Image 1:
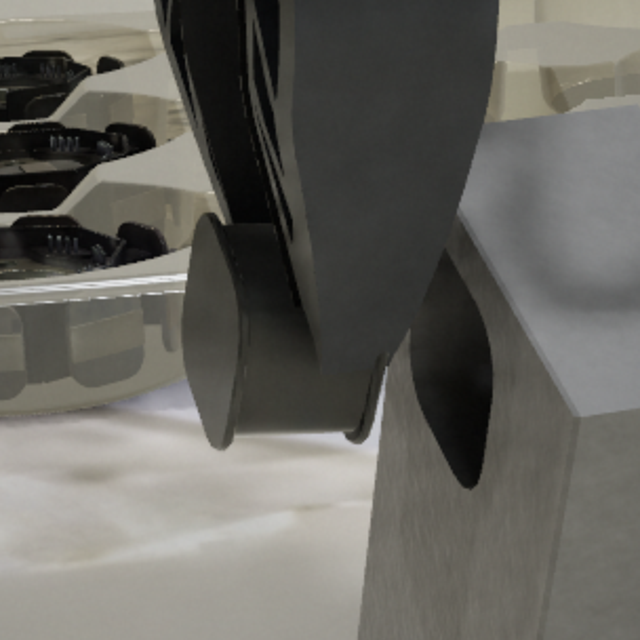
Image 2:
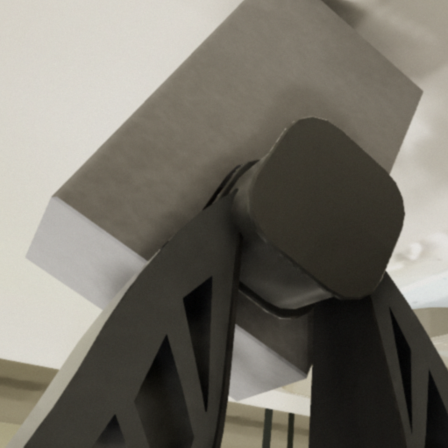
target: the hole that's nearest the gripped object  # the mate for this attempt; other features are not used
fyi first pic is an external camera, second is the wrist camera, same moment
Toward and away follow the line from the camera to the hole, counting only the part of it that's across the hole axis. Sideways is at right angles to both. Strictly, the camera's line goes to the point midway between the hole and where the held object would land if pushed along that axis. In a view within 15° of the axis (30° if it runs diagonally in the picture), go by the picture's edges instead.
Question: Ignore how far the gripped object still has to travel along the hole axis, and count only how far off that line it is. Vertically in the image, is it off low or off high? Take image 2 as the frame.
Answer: Low
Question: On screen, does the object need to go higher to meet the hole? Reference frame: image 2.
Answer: Yes
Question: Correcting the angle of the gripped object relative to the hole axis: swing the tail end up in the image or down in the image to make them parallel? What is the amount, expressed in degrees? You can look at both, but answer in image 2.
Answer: up, 4°
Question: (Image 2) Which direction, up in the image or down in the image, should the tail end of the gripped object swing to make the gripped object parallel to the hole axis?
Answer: up
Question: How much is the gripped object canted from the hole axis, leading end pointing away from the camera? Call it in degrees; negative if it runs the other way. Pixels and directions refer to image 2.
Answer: 4
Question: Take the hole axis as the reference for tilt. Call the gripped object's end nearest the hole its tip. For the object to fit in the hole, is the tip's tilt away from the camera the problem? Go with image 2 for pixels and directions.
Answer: Yes
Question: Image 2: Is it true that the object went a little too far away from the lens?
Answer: No
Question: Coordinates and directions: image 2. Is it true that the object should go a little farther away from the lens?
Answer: Yes
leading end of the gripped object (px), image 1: (362, 325)
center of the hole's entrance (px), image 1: (449, 362)
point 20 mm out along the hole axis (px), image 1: (310, 383)
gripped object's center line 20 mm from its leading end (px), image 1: (216, 331)
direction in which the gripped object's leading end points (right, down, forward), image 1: [0.97, -0.04, 0.25]
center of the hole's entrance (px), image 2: (269, 232)
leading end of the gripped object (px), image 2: (272, 238)
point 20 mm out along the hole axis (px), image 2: (317, 194)
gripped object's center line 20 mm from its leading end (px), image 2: (331, 205)
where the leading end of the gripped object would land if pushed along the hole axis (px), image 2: (239, 262)
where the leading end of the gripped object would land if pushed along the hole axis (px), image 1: (463, 311)
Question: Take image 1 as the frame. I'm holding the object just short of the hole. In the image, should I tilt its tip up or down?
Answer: Up
